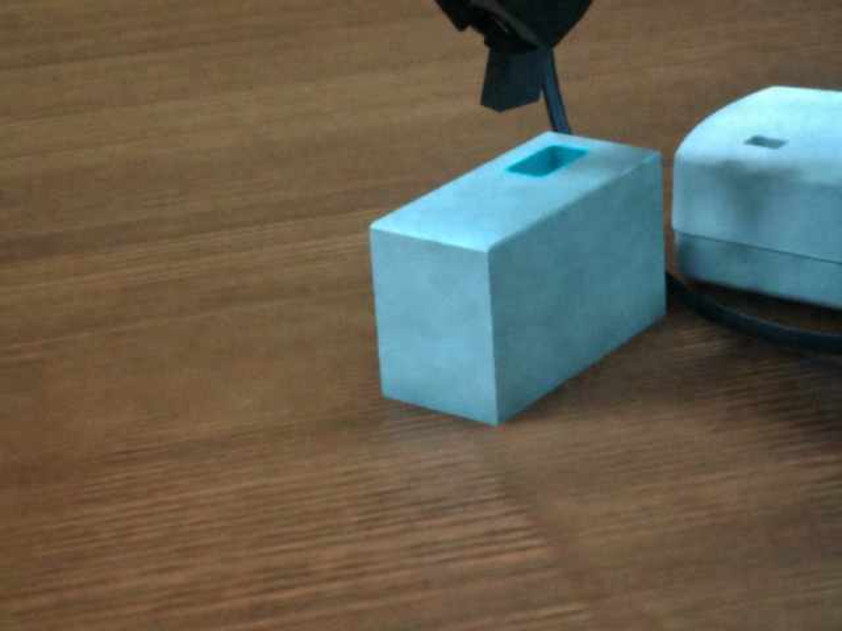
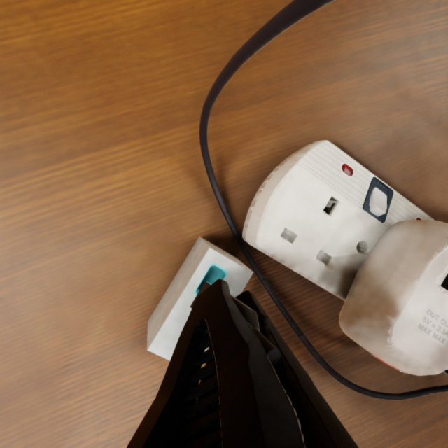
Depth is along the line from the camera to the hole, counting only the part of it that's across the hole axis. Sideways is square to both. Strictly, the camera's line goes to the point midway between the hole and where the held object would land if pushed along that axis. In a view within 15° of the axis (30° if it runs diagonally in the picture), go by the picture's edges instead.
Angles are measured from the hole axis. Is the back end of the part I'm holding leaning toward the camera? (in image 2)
No.

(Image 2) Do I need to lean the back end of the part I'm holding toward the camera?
Yes.

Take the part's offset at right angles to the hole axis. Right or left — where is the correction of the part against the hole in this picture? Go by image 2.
Right

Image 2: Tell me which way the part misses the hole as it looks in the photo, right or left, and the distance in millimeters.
Left, 6.0 millimeters

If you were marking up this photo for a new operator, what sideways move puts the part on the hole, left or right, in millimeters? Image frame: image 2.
Right, 6.0 mm

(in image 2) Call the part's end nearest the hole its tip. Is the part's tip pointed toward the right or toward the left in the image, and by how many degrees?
Toward the left, 11°

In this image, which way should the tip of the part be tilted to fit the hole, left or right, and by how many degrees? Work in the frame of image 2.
Right, 11 degrees

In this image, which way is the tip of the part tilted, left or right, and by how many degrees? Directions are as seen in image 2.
Left, 11 degrees
